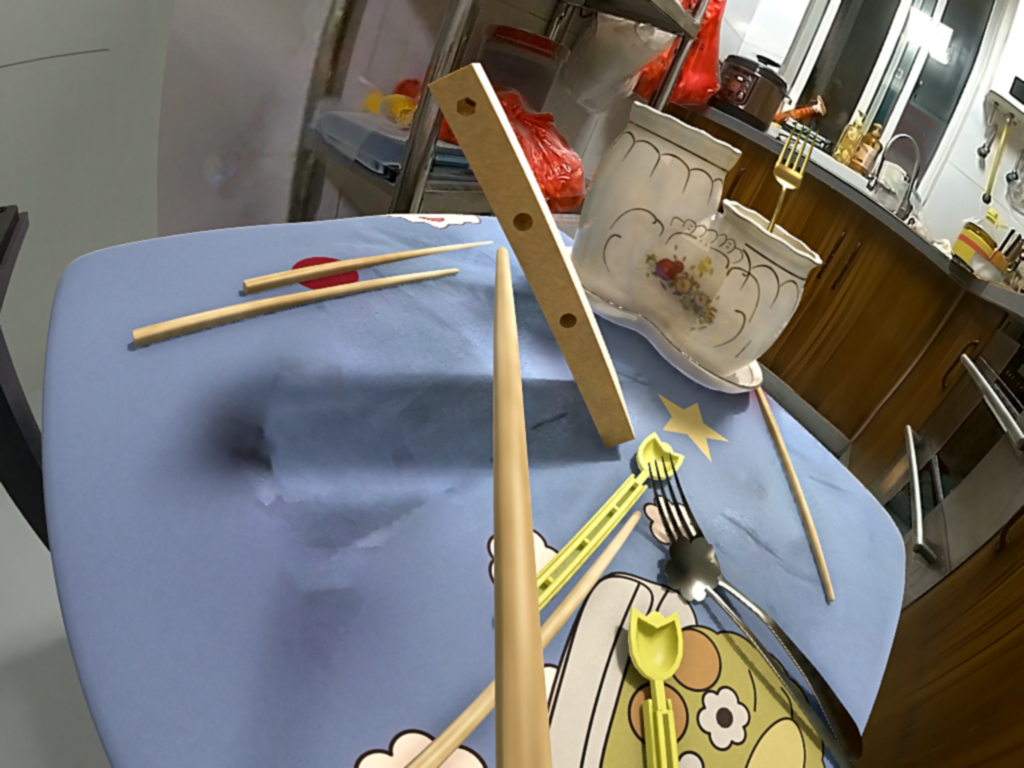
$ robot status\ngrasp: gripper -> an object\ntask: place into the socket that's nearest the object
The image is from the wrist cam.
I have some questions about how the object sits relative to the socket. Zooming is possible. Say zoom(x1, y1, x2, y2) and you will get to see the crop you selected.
zoom(450, 200, 560, 310)
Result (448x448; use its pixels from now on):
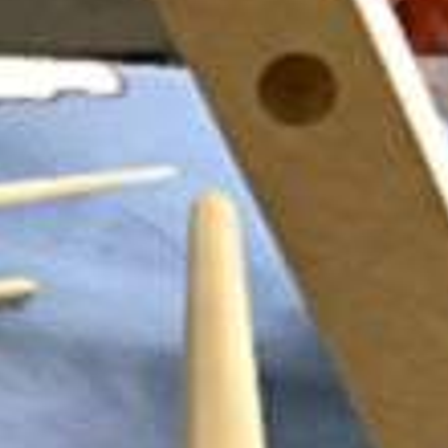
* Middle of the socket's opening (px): (297, 89)
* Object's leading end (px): (212, 208)
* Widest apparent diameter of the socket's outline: 81 px
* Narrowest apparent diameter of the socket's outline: 74 px
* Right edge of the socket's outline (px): (337, 87)
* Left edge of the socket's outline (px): (256, 91)
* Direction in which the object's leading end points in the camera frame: [-0.03, -0.64, 0.77]
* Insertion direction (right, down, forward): [-0.02, -0.63, 0.77]
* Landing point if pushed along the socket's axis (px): (212, 138)
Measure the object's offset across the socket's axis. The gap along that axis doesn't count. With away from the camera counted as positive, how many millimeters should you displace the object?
-4.2 mm
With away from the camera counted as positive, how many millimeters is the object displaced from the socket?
4.2 mm
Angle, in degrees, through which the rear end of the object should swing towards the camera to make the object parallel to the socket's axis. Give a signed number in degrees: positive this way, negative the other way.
1
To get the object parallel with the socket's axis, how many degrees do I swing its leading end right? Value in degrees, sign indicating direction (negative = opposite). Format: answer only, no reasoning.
1
